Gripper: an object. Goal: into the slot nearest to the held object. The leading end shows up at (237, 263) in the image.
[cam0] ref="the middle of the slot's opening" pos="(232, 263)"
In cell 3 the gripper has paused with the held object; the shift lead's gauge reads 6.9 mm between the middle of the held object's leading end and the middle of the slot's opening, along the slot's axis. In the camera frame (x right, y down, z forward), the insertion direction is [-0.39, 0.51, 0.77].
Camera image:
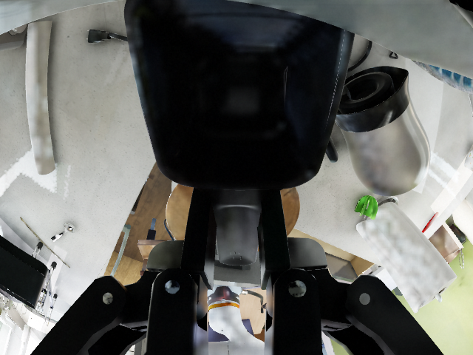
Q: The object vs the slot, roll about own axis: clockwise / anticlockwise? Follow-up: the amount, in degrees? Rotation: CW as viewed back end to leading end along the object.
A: Anticlockwise, 1°
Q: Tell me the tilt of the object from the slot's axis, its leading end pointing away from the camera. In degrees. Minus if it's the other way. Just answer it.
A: 19
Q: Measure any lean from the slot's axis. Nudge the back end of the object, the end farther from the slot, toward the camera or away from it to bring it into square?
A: Away from it
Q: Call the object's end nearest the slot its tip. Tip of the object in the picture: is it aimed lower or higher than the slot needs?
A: lower
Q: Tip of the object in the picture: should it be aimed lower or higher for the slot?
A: higher
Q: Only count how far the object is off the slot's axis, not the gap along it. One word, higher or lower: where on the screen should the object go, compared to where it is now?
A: higher
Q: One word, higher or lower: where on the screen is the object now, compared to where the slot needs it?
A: lower
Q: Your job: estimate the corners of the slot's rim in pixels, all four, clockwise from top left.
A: (214, 254), (250, 260), (250, 270), (213, 266)
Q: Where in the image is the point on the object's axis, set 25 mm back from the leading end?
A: (237, 253)
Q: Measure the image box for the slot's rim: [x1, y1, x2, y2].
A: [213, 254, 250, 270]
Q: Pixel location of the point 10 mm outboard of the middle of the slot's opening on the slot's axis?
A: (238, 260)
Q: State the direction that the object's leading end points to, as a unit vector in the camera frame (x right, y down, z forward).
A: [-0.01, 0.59, 0.81]
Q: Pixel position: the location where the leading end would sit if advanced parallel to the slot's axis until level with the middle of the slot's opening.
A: (233, 265)
